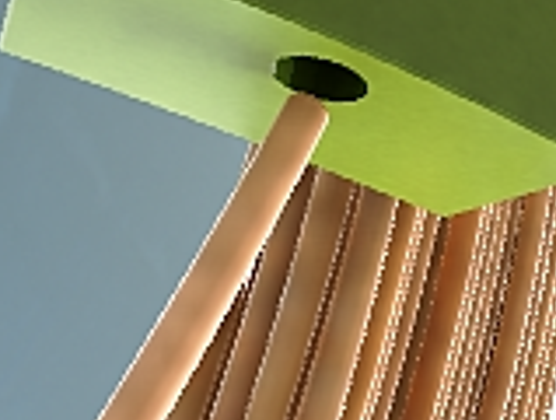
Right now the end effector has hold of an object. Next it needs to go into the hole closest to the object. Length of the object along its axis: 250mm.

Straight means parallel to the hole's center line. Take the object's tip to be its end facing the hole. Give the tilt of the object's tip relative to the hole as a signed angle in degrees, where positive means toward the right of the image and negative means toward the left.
+13.9°
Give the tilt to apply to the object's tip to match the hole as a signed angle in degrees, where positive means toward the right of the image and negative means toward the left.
-13.9°
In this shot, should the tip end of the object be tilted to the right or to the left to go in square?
It should be tilted to the left.
